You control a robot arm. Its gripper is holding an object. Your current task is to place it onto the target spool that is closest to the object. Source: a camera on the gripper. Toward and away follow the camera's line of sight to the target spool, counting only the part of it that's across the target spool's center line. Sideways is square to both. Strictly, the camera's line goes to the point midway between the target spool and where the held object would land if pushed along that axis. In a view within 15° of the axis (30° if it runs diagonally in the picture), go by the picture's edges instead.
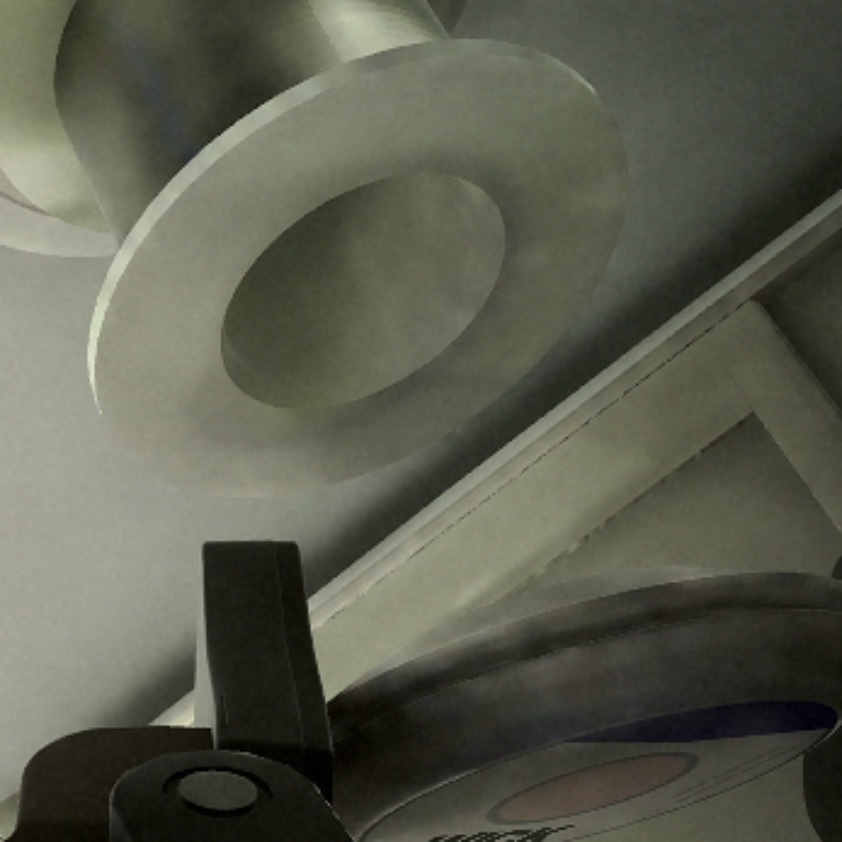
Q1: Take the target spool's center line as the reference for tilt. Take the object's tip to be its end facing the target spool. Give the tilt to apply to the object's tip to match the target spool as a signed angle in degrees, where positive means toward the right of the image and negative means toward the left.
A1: -10.9°

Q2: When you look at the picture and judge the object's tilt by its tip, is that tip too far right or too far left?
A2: The tip is too far right.

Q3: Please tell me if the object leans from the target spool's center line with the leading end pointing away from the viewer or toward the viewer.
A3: toward

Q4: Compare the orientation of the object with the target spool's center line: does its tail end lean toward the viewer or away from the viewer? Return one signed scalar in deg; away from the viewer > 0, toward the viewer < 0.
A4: +11.4

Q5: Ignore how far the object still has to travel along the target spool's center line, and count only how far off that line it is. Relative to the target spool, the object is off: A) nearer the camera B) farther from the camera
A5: B

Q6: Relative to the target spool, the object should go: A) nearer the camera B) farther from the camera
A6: A
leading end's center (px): [543, 641]
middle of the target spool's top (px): [367, 298]
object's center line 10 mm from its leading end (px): [586, 772]
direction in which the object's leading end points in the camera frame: [-0.21, -0.91, 0.37]

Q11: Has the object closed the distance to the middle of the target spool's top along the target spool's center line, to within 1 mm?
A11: no
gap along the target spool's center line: 23.6 mm
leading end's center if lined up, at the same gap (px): [506, 544]
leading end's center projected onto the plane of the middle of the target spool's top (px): [410, 405]
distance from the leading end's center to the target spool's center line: 15.1 mm
